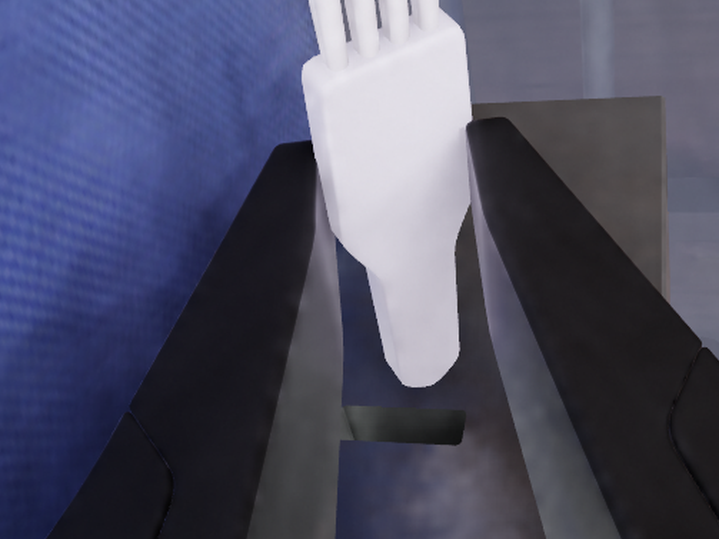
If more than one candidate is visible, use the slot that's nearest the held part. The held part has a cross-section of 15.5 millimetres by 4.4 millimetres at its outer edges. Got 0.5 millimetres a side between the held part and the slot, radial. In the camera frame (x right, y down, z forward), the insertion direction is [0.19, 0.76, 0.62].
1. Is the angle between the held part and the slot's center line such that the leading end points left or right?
Left
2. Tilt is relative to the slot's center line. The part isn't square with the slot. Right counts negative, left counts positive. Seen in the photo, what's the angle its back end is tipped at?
-4°
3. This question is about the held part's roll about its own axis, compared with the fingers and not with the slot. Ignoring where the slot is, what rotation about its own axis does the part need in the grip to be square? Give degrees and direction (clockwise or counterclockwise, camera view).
26° clockwise
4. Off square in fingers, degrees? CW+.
-26°
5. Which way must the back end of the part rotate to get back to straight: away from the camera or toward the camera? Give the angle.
Away from the camera, 7°
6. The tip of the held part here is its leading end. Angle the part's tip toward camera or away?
toward
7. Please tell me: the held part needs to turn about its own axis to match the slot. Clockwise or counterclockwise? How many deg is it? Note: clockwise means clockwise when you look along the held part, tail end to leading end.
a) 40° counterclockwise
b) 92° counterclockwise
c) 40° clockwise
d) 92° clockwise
c
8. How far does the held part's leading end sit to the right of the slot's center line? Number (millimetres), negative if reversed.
4.6
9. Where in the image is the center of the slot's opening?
[399, 424]
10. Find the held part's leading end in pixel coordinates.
[424, 373]
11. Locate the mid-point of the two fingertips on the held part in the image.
[382, 169]
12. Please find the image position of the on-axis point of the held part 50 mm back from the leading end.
[380, 37]
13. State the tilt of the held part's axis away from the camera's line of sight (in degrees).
35°
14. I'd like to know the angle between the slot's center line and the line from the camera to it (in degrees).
40°
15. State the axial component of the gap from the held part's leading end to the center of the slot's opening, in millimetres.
8.9 mm
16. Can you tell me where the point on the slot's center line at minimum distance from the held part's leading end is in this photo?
[386, 378]
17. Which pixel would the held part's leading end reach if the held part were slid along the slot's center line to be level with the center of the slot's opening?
[436, 420]
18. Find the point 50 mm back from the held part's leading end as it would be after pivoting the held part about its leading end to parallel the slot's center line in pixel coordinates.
[334, 8]
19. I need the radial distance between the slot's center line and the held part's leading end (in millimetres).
4.7 mm
